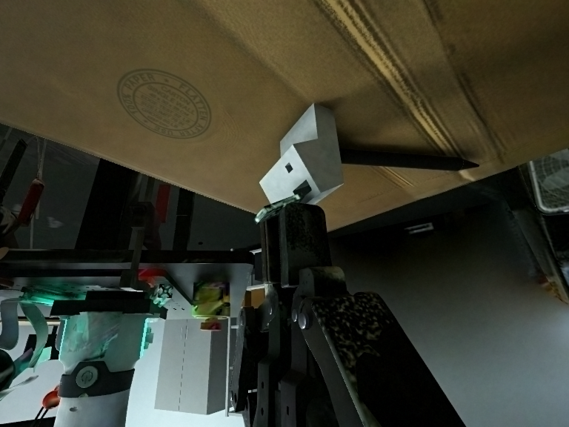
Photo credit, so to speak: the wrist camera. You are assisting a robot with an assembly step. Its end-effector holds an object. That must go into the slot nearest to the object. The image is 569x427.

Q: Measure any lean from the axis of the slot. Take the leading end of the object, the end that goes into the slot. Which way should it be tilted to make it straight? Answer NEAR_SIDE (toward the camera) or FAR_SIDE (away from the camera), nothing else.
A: FAR_SIDE

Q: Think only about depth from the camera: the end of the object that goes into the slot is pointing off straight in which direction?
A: Toward the camera

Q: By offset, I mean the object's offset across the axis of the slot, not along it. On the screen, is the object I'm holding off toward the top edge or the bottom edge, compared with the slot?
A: bottom

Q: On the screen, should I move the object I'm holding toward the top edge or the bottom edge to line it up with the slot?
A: top

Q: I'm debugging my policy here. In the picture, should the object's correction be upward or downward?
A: Upward

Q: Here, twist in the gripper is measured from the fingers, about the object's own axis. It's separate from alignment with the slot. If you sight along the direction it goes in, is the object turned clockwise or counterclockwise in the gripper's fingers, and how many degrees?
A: Counterclockwise, 11.4 degrees

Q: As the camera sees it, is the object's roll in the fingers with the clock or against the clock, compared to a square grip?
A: against the clock

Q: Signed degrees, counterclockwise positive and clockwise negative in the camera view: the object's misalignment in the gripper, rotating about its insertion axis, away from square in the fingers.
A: 11.4°

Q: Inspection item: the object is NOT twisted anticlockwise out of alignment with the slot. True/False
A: False

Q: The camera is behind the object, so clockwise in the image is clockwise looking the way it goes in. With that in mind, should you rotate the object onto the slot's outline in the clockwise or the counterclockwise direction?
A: Rotate it in the clockwise direction.

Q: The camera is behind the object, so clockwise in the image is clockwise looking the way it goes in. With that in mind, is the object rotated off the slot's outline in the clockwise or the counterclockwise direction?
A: It's rotated off in the counterclockwise direction.
